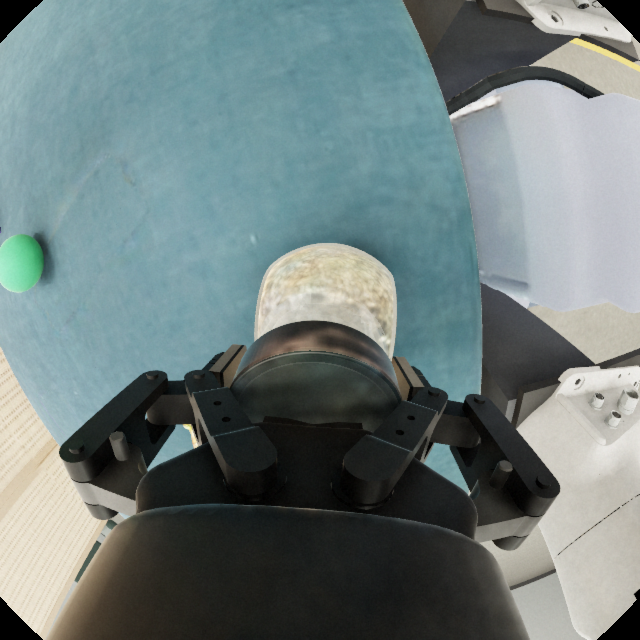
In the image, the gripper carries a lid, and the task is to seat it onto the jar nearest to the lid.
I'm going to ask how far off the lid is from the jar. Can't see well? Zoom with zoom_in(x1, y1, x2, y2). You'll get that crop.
zoom_in(170, 280, 400, 510)
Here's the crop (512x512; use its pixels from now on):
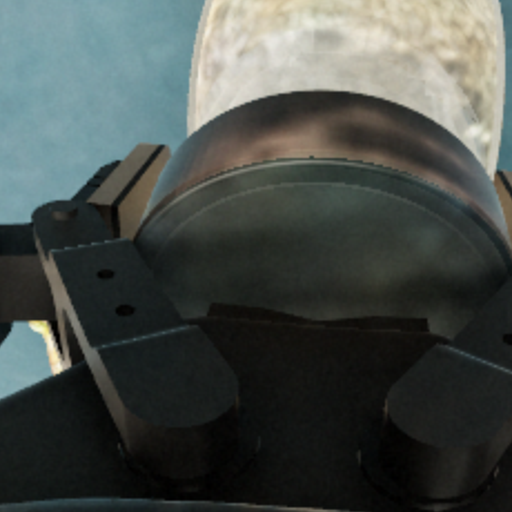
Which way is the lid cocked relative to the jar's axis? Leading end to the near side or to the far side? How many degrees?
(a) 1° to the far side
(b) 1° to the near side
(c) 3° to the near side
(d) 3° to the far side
c
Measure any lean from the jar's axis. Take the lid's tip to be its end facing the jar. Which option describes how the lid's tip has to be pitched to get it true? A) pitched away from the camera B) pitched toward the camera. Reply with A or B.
A
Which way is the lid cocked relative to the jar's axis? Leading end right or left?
Left
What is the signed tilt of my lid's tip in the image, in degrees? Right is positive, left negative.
-4°
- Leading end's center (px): [325, 247]
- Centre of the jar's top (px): [327, 223]
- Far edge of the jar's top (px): [308, 335]
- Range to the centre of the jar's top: 12.4 cm
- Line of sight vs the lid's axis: 40°
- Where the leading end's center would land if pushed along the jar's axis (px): [328, 230]
